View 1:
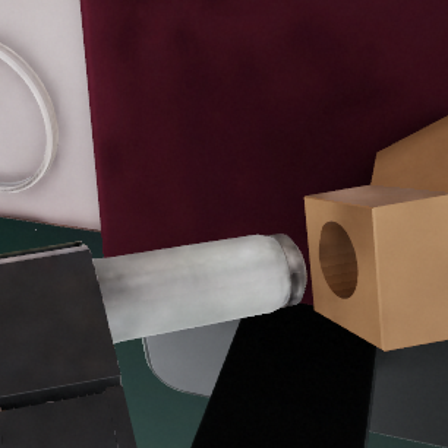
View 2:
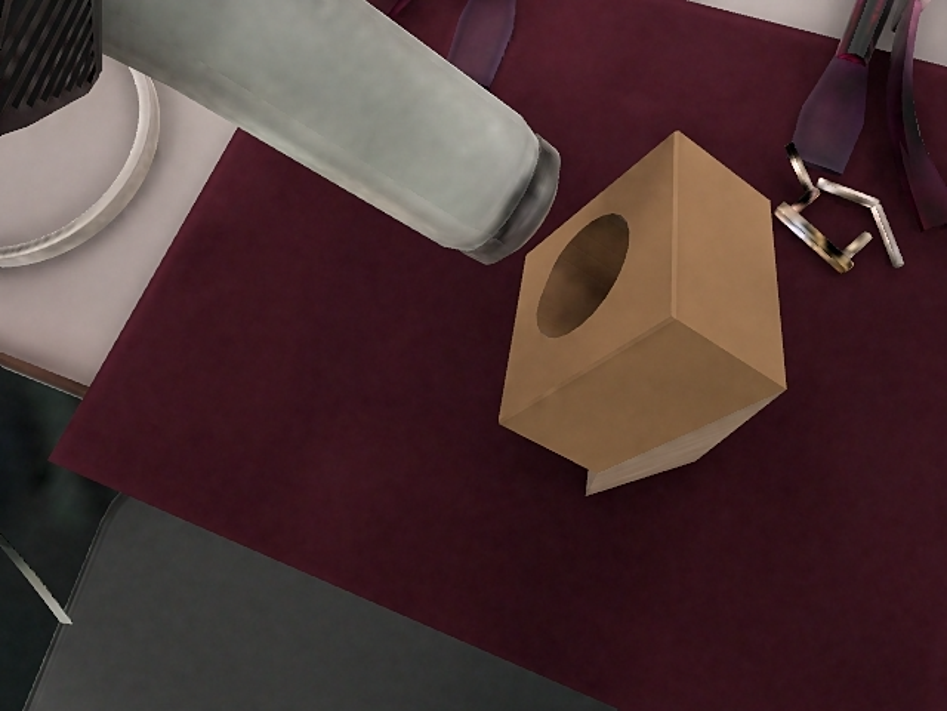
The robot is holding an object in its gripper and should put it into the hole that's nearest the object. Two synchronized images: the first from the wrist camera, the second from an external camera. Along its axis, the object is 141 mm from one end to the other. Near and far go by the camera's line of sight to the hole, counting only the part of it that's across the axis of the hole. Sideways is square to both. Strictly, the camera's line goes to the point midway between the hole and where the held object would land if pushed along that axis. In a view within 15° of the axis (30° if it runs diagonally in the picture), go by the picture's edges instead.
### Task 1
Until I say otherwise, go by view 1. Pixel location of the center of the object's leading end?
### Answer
(295, 267)

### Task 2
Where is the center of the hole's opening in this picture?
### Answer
(336, 259)

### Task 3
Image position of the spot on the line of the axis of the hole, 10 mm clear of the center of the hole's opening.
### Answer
(307, 265)

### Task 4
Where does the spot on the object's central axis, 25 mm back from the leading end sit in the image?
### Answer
(219, 281)

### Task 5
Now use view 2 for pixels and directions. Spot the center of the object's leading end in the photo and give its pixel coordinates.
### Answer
(528, 213)

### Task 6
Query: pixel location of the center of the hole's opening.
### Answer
(580, 275)

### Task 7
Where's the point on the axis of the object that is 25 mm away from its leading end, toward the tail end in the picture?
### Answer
(407, 134)

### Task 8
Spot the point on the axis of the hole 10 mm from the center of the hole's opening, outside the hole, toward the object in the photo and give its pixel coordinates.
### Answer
(538, 248)

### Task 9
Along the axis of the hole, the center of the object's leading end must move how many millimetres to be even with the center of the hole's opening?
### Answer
16 mm

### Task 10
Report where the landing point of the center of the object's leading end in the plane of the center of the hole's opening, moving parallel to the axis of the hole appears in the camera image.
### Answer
(597, 258)

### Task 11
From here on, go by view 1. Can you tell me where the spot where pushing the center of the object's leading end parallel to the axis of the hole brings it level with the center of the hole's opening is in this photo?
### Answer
(343, 259)

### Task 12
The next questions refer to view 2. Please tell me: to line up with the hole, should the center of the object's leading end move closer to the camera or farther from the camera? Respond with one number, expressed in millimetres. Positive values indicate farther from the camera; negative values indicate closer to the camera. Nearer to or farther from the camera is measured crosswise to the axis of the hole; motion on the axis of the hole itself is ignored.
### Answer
2

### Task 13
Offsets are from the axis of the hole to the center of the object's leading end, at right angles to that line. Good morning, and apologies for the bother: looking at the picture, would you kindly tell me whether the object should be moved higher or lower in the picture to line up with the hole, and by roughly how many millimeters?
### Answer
Lower, by 4 mm

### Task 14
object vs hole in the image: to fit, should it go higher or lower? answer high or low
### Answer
low

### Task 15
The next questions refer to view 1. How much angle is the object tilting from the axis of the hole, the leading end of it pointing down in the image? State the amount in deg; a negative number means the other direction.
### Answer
0.1
